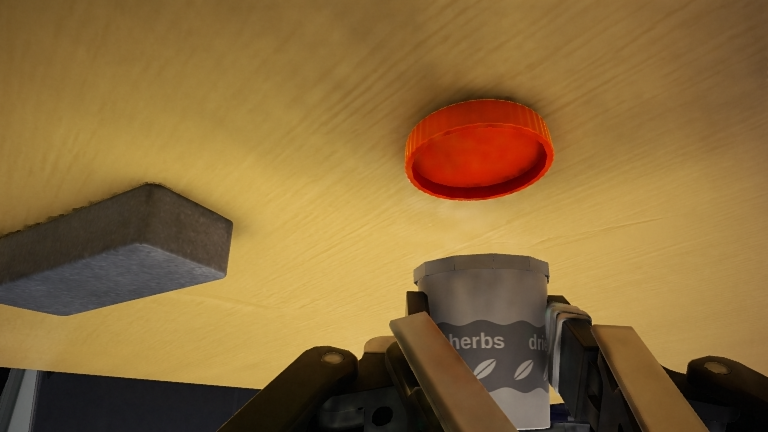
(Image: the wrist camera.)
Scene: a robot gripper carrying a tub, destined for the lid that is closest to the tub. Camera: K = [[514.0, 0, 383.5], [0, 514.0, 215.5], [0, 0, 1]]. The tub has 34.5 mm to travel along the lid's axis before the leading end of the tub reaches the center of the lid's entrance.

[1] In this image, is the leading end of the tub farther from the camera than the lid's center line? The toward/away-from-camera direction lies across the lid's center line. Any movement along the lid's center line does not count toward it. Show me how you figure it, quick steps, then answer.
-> Leading end at [480, 270], lid at [478, 167]
Gap along the axis ≈ 34.5 mm
Pushed straight in, it lands at [472, 182]
Its miss has a component of 14.7 px farther from the camera
Scale that way ≈ 1.39 px/mm
Offset = 14.7 / 1.39 = 10.6 mm
Answer: yes
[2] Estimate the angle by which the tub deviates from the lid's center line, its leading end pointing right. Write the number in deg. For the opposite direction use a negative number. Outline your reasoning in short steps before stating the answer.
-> Leading end at [480, 270]
30 mm back along its center line: [485, 361]
If it were straight, that would be at [488, 359]
The difference has a component of 3.3 px left
At about 3.18 px/mm, that's 3.3 / 3.18 = 1.0 mm
Its back end leans asin(1.0 / 30) = 2° that way, so its leading end points right
Answer: 2
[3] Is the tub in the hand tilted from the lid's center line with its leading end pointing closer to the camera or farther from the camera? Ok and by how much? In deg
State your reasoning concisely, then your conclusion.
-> If it were straight, the tub would be seen about 70° from end-on
It's seen about 77° from end-on
Its back end leans 77 - 70 = 7° farther from the camera, so its leading end points closer to the camera
Answer: 7° closer
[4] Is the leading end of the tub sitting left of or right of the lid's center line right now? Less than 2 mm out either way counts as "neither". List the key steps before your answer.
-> Leading end at [480, 270], lid at [478, 167]
Gap along the axis ≈ 34.5 mm
Pushed straight in, it lands at [472, 182]
Its miss has a component of 7.3 px left
Scale that way ≈ 2.81 px/mm
Offset = 7.3 / 2.81 = 2.6 mm
Answer: left
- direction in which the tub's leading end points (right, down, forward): [0.01, -0.95, 0.33]
